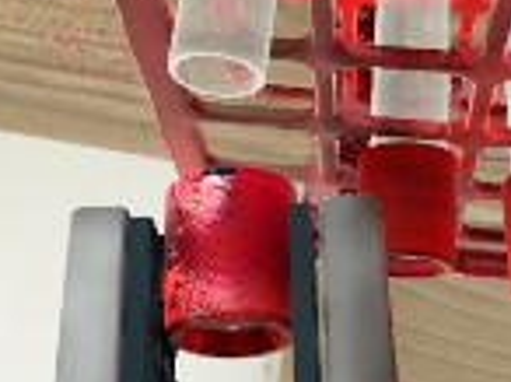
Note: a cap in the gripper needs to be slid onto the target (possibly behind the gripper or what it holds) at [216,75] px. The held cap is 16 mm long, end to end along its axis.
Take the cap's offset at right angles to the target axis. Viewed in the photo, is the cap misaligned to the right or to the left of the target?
Right

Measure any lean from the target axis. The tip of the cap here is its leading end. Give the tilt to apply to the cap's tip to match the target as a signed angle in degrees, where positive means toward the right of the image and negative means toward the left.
+8°

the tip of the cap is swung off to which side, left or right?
left

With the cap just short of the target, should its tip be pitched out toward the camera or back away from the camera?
Out toward the camera
